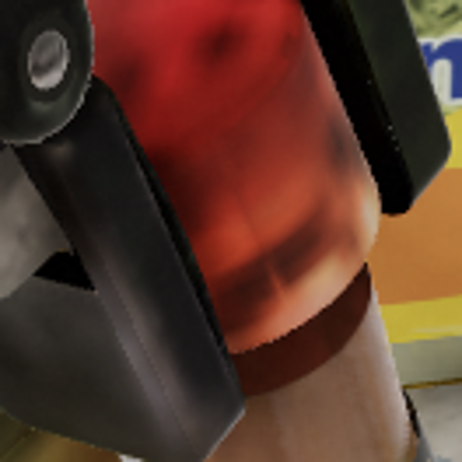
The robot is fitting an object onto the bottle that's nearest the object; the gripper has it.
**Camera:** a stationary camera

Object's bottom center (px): [221, 245]
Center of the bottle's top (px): [239, 305]
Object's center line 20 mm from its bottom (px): [144, 58]
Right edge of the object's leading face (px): [377, 187]
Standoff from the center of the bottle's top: 6 mm
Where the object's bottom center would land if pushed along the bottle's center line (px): [238, 303]

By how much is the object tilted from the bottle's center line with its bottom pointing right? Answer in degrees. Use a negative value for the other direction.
4

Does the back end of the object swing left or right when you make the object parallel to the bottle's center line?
Right

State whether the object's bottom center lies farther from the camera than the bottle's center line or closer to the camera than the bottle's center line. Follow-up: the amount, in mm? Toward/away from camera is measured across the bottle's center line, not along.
0 mm
